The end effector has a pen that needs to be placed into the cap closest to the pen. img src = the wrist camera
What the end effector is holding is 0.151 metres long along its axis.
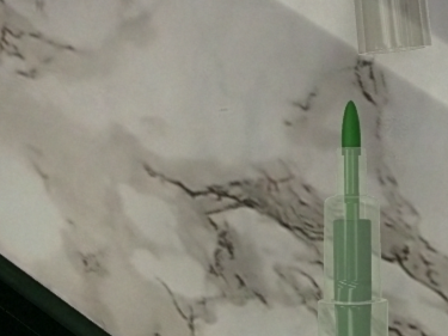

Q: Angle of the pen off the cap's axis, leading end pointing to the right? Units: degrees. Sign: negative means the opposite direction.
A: 6
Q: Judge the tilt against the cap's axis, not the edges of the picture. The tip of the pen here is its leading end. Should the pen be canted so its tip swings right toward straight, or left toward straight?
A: Left
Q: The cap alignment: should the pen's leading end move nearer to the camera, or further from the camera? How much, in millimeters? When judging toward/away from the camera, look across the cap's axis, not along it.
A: Hard to tell from this view: somewhere between 1 mm nearer and 12 mm further. A closer look or another angle would help.
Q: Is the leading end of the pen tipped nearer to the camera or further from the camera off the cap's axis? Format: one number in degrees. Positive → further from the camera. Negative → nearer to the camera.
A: 3
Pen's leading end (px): (350, 100)
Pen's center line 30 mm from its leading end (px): (353, 322)
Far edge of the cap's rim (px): (394, 52)
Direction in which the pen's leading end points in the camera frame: [-0.01, -0.99, -0.14]
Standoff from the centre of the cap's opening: 6 mm
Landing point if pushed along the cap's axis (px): (345, 52)
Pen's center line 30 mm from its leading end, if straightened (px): (376, 318)
